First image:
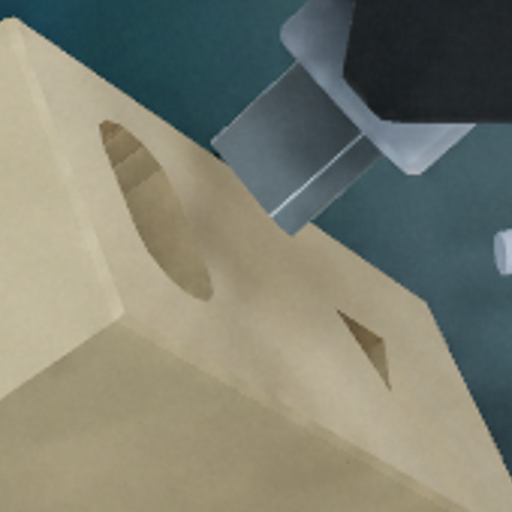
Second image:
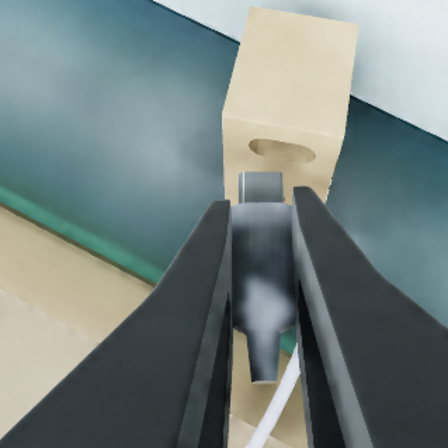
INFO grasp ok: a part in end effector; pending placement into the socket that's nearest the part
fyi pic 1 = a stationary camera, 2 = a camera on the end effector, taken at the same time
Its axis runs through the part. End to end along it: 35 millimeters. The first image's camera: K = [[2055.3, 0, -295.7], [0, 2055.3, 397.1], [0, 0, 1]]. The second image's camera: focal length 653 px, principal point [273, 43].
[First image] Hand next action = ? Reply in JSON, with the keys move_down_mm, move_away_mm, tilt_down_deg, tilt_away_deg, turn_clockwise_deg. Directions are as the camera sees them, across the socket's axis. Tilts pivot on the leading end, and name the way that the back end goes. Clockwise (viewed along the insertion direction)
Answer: {"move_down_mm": -2.1, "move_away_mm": 2.3, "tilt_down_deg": 8, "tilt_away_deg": -9, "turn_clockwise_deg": 0}
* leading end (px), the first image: [251, 188]
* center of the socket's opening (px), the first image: [156, 208]
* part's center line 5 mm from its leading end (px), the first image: [321, 124]
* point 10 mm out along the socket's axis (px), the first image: [301, 105]
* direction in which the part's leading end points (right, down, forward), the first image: [-0.66, 0.66, 0.36]
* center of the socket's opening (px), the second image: [282, 150]
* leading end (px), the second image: [260, 174]
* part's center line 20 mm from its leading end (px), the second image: [262, 286]
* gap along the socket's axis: 5.7 mm
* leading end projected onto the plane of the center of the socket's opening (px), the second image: [266, 146]
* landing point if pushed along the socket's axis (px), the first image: [167, 246]

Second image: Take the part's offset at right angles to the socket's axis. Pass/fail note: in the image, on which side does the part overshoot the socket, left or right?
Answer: Left
